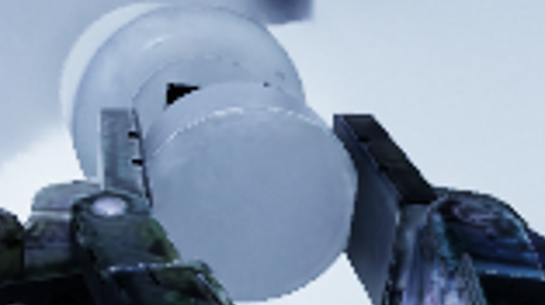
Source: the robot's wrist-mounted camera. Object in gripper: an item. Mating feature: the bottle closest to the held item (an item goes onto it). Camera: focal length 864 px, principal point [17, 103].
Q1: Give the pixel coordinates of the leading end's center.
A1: [230, 169]
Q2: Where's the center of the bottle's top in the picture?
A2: [211, 137]
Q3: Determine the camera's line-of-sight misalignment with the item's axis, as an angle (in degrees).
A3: 28°
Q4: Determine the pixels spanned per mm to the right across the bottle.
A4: 4.8
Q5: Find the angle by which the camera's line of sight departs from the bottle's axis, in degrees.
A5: 15°
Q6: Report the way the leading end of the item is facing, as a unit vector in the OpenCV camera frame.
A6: [0.06, -0.37, 0.93]
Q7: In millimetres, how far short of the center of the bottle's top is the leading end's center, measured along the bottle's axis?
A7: Unclear from this far: about 11 to 31 mm. A closer look would settle it.
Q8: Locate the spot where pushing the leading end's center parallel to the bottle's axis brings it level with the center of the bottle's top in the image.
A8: [214, 156]
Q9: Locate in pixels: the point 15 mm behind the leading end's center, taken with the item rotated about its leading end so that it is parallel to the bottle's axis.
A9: [251, 186]
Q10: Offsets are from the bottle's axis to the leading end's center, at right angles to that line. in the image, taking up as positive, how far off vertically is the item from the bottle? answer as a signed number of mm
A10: -4.0 mm
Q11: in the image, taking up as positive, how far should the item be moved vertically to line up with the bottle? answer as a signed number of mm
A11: +4.0 mm
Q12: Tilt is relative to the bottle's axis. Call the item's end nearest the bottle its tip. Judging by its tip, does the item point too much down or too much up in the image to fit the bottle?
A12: up
